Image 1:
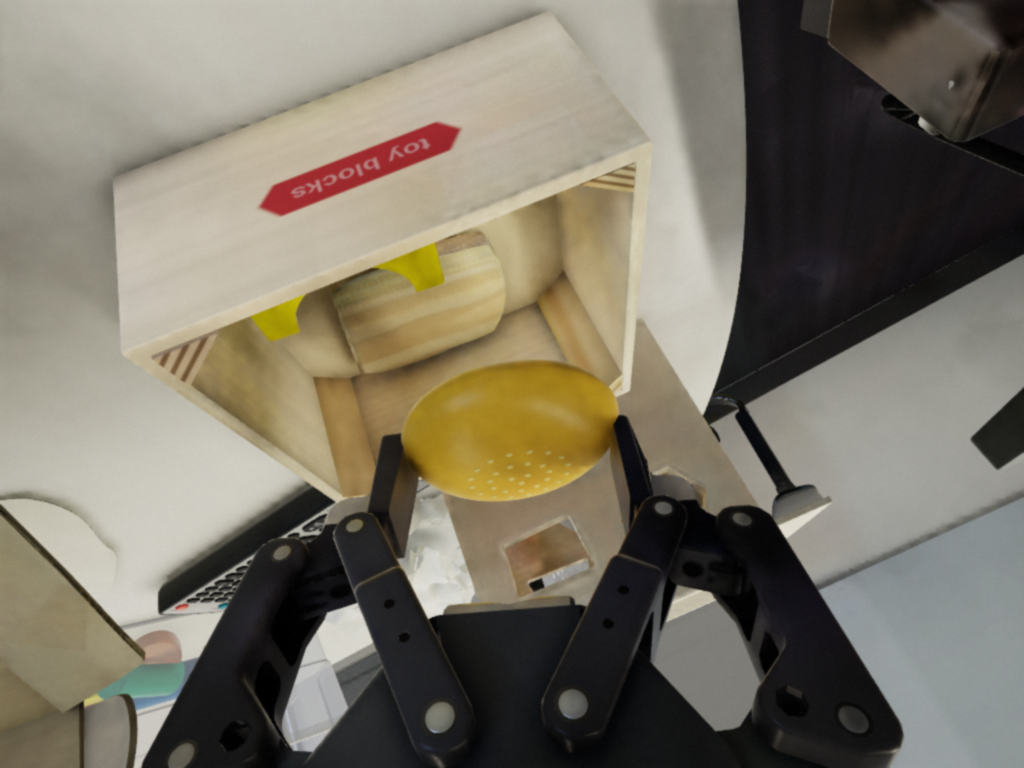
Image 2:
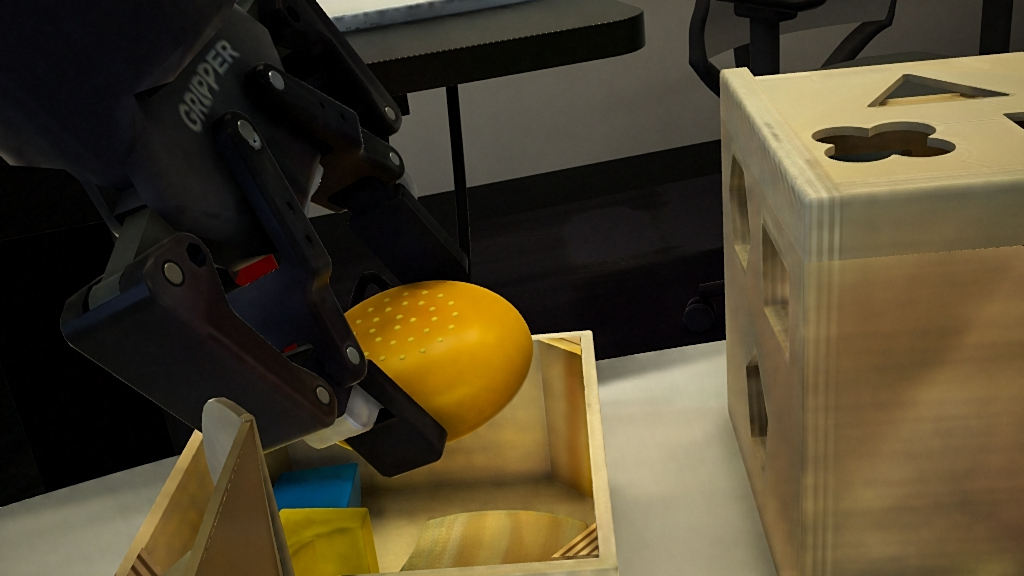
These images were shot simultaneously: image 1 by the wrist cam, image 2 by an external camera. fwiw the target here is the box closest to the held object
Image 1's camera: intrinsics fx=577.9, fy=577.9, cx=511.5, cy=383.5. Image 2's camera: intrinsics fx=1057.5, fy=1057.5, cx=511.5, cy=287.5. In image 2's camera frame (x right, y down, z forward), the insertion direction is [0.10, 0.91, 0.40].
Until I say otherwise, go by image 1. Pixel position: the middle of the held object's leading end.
(509, 421)
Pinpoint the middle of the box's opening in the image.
(456, 378)
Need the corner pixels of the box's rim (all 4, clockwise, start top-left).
(147, 356), (636, 161), (622, 390), (352, 503)
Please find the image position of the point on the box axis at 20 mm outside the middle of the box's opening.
(476, 429)
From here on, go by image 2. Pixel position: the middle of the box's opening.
(387, 442)
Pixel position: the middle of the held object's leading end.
(421, 376)
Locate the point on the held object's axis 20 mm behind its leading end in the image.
(404, 325)
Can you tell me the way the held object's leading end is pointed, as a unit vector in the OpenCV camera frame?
[0.20, 0.80, 0.57]
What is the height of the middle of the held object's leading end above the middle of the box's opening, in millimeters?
16 mm
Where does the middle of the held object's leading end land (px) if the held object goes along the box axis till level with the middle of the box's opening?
(428, 421)
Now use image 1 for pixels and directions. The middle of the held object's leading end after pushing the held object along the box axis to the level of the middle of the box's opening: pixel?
(492, 382)
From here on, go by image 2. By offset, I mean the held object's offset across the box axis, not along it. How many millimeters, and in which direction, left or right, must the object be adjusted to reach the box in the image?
14 mm, left
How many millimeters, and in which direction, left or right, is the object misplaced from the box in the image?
14 mm, right
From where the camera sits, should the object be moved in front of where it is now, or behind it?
in front
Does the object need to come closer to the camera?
Yes.
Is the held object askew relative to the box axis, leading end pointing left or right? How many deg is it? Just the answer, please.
right, 8°
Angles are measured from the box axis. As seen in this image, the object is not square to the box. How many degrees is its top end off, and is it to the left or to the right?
8 degrees, to the left
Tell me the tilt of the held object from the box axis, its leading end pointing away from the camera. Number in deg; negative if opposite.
10
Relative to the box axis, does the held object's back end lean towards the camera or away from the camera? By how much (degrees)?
towards, 10°
